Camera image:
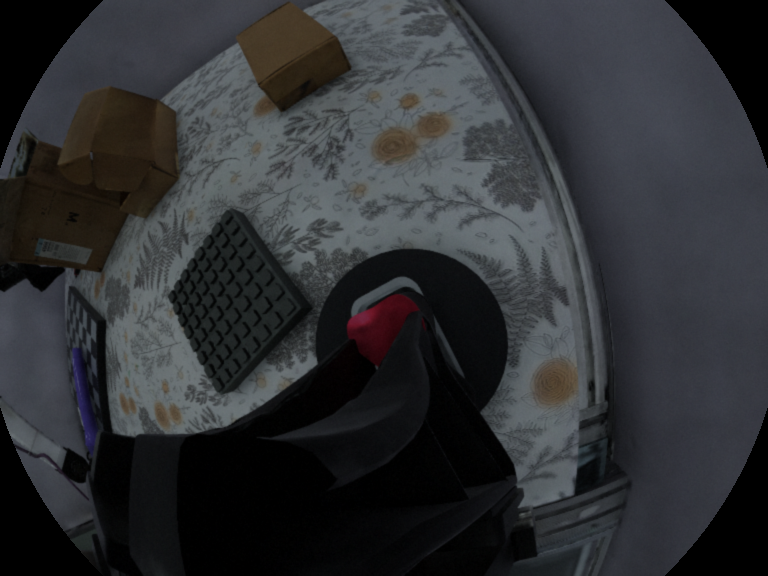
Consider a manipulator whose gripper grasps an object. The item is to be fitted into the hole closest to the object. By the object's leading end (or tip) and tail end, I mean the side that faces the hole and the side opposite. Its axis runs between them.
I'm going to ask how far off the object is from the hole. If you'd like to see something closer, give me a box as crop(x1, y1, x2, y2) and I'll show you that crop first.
crop(310, 210, 580, 480)
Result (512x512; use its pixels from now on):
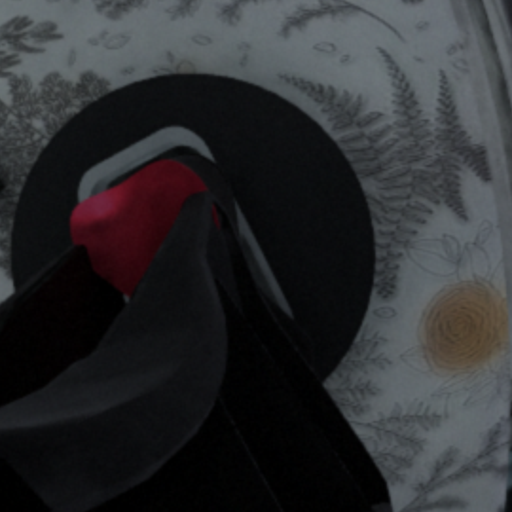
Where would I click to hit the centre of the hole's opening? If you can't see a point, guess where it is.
(184, 263)
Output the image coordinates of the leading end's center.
(203, 295)
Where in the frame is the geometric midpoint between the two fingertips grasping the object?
(131, 210)
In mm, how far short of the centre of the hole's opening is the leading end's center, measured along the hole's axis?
Can't tell exactly from nearly end-on: probably 18 to 36 mm. A look from the side would help.
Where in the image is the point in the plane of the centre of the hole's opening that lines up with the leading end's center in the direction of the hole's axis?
(212, 277)
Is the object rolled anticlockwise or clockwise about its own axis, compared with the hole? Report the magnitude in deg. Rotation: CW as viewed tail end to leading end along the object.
0°
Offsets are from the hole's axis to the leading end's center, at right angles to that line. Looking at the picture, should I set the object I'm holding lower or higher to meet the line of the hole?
higher
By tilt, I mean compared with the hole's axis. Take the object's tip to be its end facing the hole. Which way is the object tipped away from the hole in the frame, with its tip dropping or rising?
rising
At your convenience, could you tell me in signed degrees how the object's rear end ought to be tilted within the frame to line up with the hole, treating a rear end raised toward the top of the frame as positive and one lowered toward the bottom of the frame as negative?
+5°
